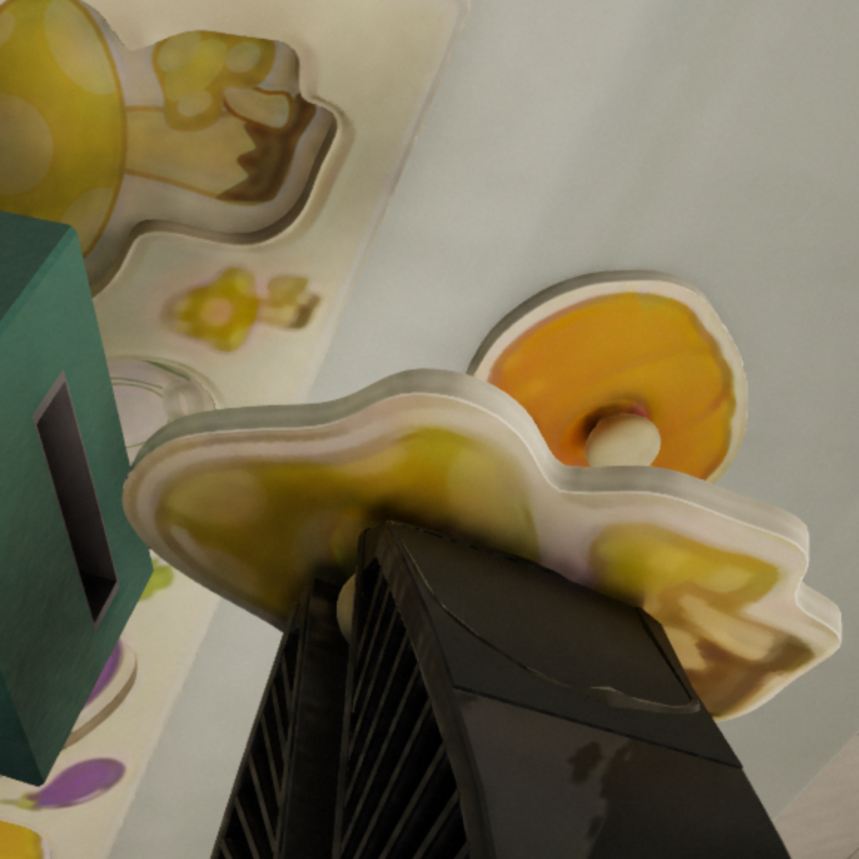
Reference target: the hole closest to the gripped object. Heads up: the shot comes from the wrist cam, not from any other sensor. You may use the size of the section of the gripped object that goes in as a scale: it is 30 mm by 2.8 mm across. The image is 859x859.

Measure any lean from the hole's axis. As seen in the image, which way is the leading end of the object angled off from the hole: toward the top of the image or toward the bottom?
bottom
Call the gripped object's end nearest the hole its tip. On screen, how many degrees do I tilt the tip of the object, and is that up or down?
4°, up
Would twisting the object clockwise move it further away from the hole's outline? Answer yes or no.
No
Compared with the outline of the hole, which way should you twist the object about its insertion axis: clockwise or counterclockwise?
Twist it clockwise.
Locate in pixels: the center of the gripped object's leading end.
(127, 497)
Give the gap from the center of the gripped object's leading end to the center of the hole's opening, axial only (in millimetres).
5.5 mm
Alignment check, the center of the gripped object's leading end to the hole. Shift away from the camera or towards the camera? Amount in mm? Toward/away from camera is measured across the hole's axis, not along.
Away, 2.6 mm
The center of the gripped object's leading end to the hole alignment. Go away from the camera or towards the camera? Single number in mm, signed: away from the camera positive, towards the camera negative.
2.6
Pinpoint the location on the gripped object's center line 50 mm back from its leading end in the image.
(640, 589)
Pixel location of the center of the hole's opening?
(80, 509)
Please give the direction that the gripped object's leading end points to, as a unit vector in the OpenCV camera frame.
[-0.97, -0.12, 0.19]
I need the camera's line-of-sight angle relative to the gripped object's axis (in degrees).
70°
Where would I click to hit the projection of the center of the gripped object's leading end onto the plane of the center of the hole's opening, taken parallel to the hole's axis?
(77, 484)
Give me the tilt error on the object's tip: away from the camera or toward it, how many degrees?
Toward the camera, 2°
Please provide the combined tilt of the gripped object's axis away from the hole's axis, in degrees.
4°
